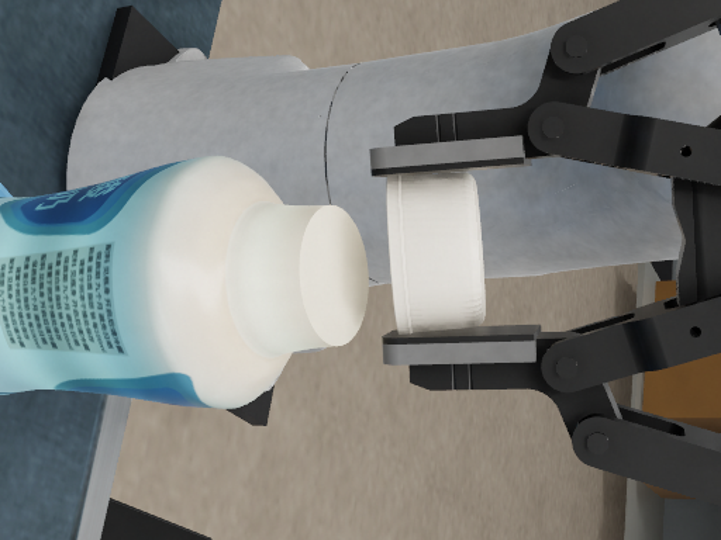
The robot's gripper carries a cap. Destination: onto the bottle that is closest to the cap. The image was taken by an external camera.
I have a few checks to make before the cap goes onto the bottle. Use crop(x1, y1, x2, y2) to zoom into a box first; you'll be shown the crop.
crop(200, 160, 490, 450)
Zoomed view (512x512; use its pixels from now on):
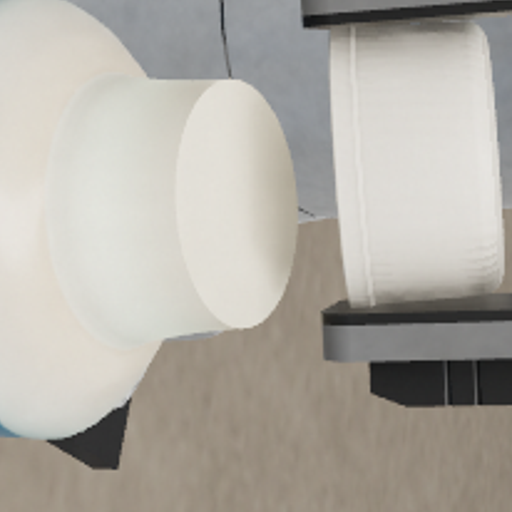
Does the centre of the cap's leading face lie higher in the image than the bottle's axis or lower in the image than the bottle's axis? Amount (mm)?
4.1 mm higher
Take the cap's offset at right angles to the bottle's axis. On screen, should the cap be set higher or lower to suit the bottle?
lower
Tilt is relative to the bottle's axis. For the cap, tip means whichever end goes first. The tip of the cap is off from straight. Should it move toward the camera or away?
away
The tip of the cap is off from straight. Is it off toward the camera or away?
toward
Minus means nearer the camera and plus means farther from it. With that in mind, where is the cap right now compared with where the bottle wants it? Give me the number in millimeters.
+13.0 mm
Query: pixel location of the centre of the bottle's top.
(239, 203)
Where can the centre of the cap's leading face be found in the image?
(341, 167)
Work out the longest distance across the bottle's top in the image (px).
250
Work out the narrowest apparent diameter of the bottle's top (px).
121
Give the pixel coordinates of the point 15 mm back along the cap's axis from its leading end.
(446, 160)
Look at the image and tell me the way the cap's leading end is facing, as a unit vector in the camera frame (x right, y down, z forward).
[-0.99, 0.07, 0.07]
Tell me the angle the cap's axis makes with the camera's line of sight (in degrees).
87
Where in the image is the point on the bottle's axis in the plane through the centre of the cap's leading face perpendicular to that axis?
(300, 199)
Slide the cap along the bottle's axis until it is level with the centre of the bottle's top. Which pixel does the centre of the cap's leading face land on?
(281, 171)
